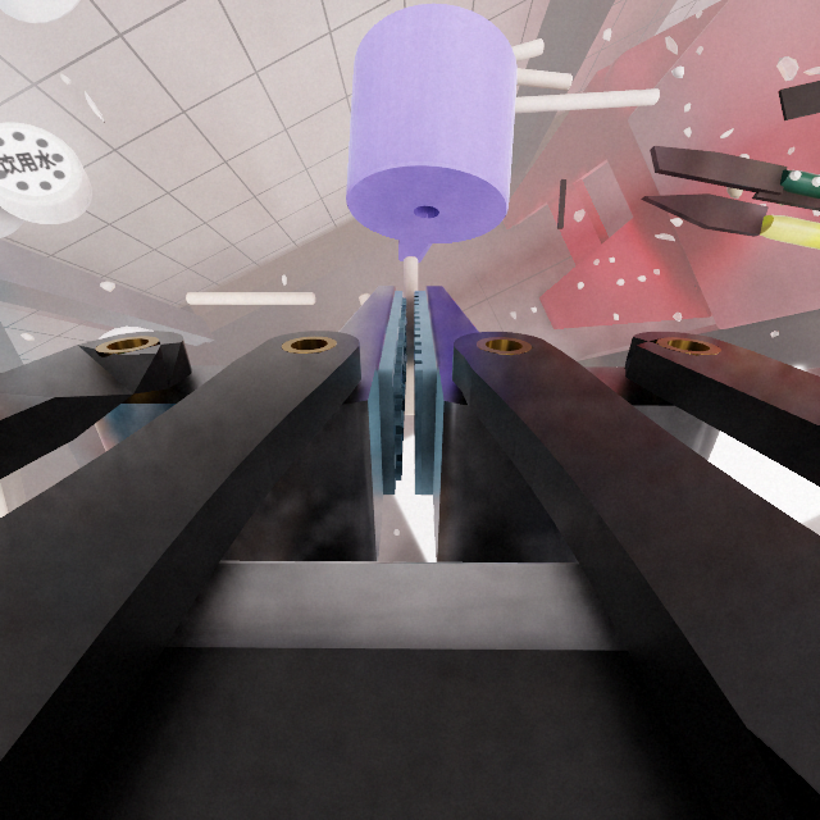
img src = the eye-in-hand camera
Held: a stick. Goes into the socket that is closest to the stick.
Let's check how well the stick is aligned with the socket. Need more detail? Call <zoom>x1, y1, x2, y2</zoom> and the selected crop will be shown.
<zoom>300, 200, 520, 420</zoom>
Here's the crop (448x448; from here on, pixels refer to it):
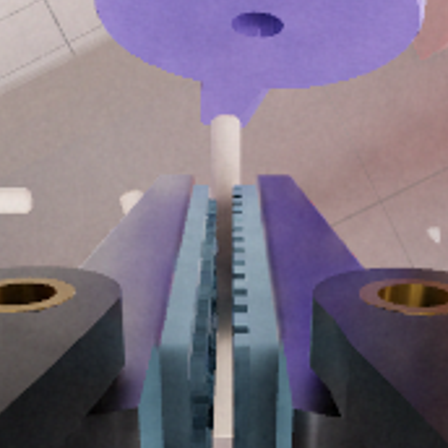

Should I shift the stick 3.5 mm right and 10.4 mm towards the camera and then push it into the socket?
Not yet. Tilt the stick's tail end 3 degrees left, pivoting on its leading end. Then make that move, and slide it straight in.

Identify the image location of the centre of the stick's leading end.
(225, 118)

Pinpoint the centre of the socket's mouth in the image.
(257, 25)

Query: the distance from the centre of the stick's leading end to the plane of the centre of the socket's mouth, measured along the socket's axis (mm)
8.7

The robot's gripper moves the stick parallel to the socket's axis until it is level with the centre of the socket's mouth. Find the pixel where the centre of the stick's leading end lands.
(229, 58)

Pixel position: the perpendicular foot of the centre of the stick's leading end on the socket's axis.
(253, 91)

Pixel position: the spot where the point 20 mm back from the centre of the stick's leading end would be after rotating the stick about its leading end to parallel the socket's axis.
(217, 257)

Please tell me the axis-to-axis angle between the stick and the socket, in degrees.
4
